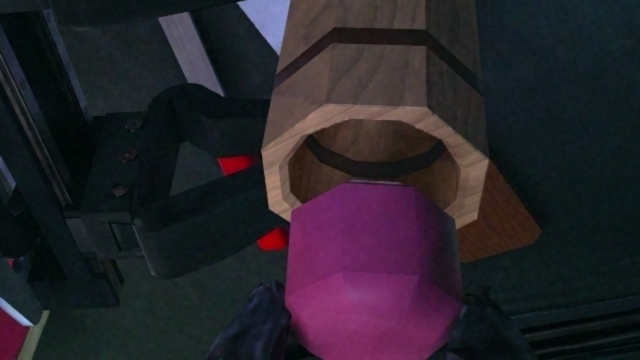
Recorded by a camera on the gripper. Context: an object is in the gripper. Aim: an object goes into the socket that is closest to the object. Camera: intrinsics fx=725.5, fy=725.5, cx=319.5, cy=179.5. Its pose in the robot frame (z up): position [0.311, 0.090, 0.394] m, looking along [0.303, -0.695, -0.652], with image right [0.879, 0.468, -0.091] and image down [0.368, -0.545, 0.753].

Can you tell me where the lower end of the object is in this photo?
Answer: (369, 213)
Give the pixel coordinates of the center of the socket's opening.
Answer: (373, 185)
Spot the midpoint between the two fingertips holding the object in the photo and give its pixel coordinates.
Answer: (366, 288)
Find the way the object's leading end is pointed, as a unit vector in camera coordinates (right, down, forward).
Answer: [0.03, -0.78, 0.63]
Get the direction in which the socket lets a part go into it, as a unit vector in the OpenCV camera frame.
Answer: [0.09, -0.75, 0.65]
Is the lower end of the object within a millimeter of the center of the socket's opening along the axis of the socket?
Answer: No
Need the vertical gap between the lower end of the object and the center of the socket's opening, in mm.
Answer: 12.7
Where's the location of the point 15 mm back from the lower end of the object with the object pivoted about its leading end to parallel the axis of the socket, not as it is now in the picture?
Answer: (365, 286)
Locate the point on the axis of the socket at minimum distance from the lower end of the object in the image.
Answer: (370, 238)
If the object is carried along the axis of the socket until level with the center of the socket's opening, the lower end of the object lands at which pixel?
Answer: (372, 159)
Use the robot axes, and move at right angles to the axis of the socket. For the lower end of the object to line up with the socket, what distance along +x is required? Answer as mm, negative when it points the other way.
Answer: 3.9
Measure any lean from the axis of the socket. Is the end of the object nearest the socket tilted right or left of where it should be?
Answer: left
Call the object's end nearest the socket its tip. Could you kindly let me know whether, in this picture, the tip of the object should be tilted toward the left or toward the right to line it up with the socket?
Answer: The tip should be tilted toward the right.
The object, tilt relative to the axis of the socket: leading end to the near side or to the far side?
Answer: Near side
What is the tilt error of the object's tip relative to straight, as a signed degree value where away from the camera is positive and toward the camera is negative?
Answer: -2°
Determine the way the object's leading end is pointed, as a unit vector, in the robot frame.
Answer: [-0.07, 0.00, -1.00]
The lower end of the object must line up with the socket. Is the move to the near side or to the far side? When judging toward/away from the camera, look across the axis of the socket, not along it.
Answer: Far side
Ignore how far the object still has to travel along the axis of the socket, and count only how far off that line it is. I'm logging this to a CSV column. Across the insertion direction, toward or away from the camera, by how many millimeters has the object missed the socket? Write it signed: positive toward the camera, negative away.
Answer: 7.3
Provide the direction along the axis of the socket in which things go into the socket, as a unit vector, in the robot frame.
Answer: [0.00, 0.00, -1.00]
